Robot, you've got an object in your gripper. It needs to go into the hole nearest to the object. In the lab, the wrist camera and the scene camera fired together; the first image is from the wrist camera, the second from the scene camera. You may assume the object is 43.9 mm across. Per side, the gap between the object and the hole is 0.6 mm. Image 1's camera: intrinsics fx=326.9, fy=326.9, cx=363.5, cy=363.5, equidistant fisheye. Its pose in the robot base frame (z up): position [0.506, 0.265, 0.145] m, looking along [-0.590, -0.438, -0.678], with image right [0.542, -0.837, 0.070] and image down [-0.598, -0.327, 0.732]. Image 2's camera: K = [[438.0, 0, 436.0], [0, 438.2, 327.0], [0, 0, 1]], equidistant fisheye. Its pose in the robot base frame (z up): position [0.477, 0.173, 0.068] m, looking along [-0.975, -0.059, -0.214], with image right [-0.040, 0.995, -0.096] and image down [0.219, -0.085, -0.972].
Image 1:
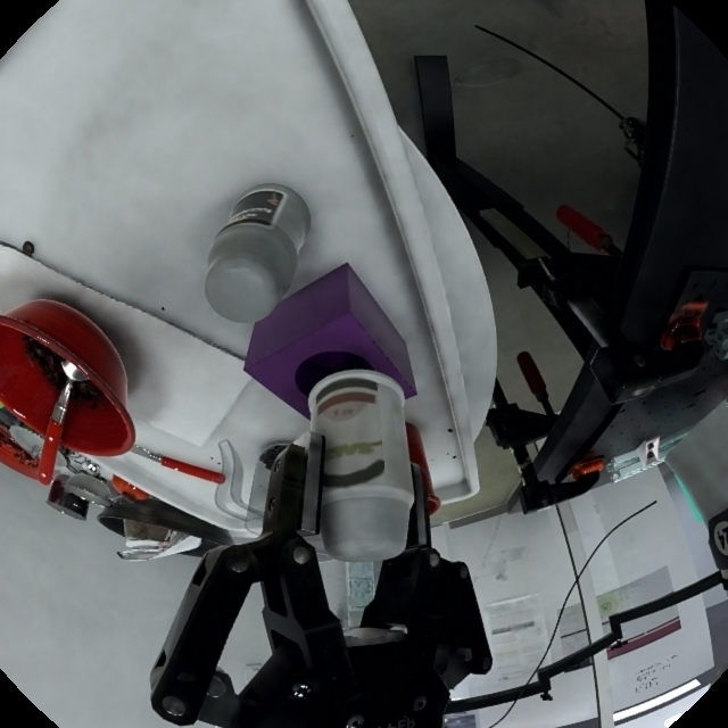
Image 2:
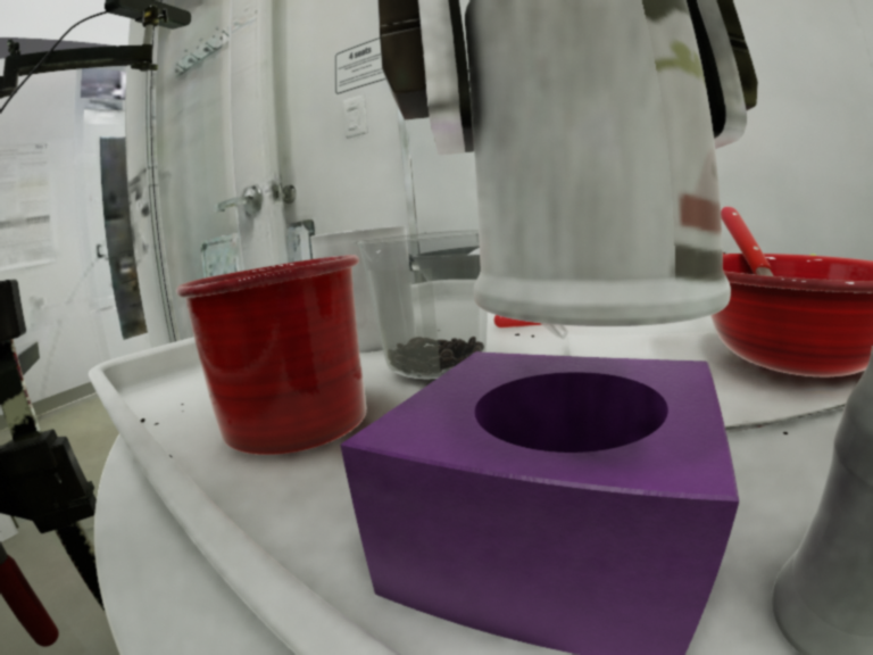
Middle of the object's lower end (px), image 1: (356, 400)
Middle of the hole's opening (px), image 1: (335, 379)
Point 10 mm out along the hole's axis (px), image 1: (335, 394)
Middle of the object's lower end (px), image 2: (602, 298)
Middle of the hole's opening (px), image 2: (571, 404)
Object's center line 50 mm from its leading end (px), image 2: (576, 17)
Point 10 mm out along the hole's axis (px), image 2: (571, 363)
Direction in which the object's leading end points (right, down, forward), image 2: [0.08, 0.97, 0.22]
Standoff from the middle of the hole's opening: 28 mm
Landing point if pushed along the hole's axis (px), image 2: (599, 444)
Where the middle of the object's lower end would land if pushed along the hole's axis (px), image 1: (353, 357)
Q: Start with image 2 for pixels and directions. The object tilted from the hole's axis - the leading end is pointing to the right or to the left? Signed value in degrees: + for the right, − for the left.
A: -1
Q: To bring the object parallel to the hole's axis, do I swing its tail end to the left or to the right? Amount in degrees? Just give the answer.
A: Left, 1°
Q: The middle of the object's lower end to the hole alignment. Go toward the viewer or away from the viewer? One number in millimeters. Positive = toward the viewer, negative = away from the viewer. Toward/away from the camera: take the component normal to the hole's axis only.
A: -19
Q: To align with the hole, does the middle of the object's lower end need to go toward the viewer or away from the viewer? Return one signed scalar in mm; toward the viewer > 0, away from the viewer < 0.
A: -19
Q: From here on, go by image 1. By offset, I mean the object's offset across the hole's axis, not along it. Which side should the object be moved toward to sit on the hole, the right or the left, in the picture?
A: left
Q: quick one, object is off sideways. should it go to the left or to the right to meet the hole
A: to the left
